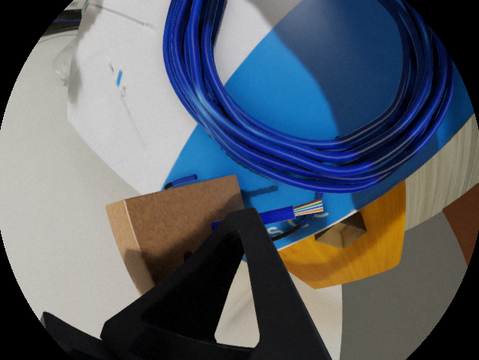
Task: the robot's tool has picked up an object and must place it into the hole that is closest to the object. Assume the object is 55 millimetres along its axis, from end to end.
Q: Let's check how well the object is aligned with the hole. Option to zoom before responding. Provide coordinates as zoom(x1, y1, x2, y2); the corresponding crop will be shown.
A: zoom(150, 170, 250, 270)
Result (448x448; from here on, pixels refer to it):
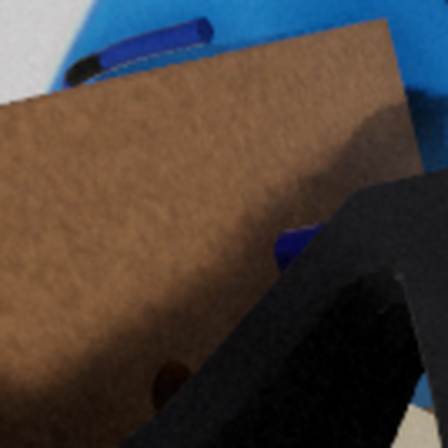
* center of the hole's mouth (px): (174, 392)
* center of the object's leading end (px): (289, 255)
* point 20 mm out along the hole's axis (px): (308, 403)
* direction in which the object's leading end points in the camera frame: [-0.90, 0.26, 0.36]
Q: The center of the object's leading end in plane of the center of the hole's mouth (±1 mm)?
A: no
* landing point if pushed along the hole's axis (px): (201, 261)
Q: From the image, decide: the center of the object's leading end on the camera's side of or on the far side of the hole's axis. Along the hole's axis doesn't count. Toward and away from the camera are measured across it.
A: far side
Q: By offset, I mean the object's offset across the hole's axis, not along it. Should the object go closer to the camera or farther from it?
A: Closer
